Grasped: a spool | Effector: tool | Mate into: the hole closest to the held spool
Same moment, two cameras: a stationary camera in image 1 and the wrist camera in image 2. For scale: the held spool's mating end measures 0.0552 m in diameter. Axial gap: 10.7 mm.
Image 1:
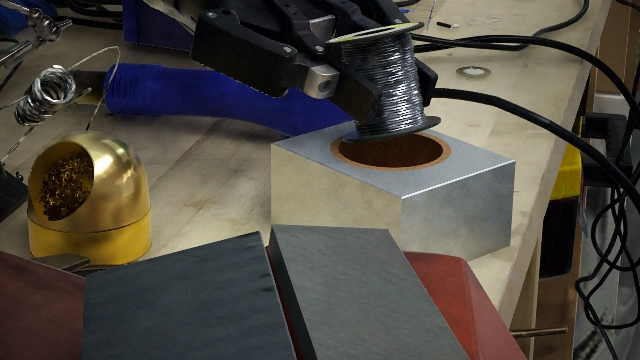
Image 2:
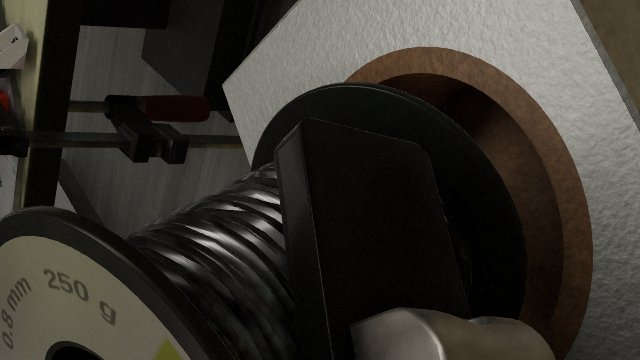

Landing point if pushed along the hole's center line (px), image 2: (414, 228)
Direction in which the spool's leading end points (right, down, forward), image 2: [0.60, -0.34, 0.72]

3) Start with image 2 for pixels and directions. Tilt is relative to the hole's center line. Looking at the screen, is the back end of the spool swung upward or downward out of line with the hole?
downward
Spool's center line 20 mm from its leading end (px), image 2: (302, 290)
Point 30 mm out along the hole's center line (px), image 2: (288, 261)
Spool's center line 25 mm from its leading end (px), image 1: (383, 86)

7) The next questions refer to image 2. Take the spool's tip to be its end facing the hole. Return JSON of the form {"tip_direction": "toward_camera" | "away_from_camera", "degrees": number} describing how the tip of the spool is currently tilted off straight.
{"tip_direction": "away_from_camera", "degrees": 5}

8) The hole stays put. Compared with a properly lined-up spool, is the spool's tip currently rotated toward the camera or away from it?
The tip is rotated 5° away from the camera.
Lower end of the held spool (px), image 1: (392, 131)
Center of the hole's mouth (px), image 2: (415, 232)
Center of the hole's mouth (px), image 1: (390, 148)
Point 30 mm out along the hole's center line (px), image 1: (392, 97)
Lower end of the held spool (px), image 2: (373, 237)
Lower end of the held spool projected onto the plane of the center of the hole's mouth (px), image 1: (391, 149)
